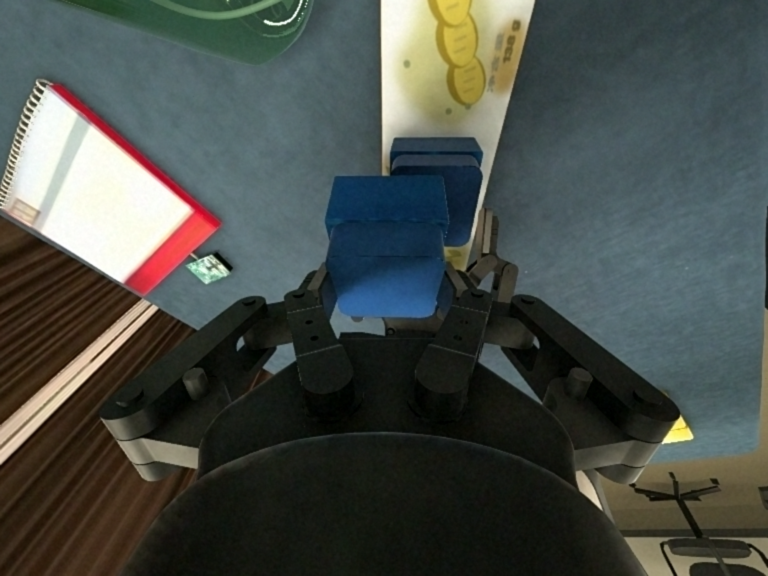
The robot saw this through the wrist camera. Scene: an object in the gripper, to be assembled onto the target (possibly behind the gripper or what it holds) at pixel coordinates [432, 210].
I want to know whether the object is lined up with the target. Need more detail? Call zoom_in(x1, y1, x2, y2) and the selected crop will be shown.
zoom_in(210, 20, 510, 320)
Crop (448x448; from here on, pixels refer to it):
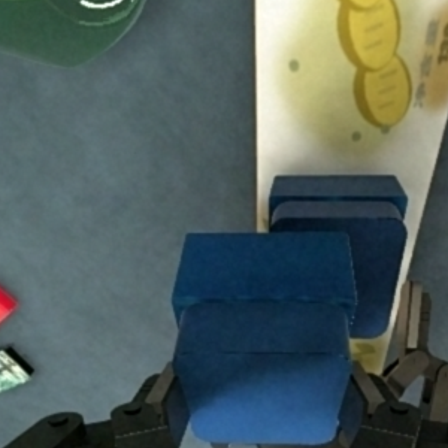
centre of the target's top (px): [332, 283]
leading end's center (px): [266, 296]
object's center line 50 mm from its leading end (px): [263, 385]
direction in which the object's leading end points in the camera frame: [0.03, -0.83, 0.56]
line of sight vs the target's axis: 26°
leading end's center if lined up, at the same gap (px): [332, 294]
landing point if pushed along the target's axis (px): [268, 285]
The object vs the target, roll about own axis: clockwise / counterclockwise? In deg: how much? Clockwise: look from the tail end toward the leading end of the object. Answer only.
clockwise, 1°
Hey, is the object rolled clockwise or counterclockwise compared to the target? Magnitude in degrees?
clockwise, 1°
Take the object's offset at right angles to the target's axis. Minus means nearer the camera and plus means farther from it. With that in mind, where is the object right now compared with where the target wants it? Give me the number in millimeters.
+2.1 mm
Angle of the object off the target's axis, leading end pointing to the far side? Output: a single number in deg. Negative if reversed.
-14
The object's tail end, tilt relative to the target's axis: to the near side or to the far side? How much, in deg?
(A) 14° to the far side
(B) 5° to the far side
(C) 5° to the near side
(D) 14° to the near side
A
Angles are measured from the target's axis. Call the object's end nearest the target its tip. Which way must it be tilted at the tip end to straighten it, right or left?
right
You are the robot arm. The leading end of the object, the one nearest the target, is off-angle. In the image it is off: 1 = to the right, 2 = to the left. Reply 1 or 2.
2
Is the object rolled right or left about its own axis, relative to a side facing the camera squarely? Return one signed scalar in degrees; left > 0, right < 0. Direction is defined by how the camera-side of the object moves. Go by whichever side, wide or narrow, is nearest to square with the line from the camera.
2
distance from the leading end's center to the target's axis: 29.4 mm
